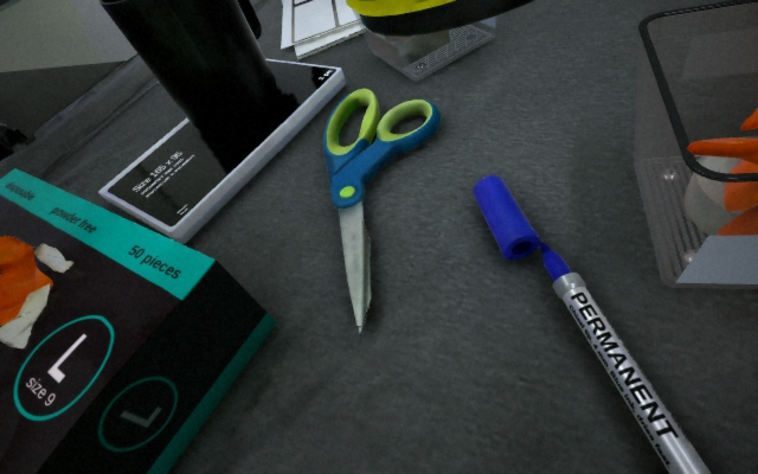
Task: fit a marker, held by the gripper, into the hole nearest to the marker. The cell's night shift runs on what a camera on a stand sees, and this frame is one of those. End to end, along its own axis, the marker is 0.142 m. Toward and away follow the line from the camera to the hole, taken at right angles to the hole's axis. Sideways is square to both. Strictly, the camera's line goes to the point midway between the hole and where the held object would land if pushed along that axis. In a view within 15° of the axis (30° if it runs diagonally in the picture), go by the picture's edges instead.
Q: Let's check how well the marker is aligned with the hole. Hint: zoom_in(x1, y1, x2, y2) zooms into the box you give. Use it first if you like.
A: zoom_in(480, 200, 600, 320)
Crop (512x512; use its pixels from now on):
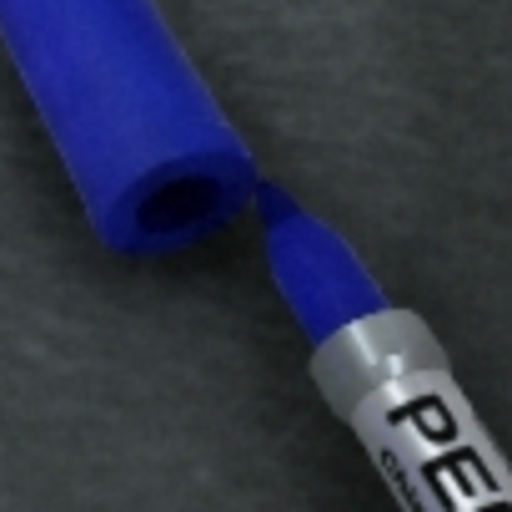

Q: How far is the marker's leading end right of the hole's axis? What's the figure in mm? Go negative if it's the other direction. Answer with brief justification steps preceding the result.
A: Leading end at [260, 183], hole at [178, 205]
Gap along the axis ≈ 2.5 mm
Pushed straight in, it lands at [250, 166]
Its miss has a component of 81.5 px right
Scale that way ≈ 9.22 px/mm
Offset = 81.5 / 9.22 = 8.8 mm
So: 8.8

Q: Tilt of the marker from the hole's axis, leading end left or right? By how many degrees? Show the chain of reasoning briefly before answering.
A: Leading end at [260, 183]
30 mm back along its center line: [400, 402]
If it were straight, that would be at [393, 408]
The difference has a component of 8.4 px right
At about 10.51 px/mm, that's 8.4 / 10.51 = 0.8 mm
Its tail end leans asin(0.8 / 30) = 2° that way, so its leading end points left
So: 2 degrees left

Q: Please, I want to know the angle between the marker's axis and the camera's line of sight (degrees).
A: 58

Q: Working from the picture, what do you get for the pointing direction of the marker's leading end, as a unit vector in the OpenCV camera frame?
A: [-0.21, -0.72, 0.66]

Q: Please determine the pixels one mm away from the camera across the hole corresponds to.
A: 4.7

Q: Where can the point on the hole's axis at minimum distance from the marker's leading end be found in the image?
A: [188, 222]
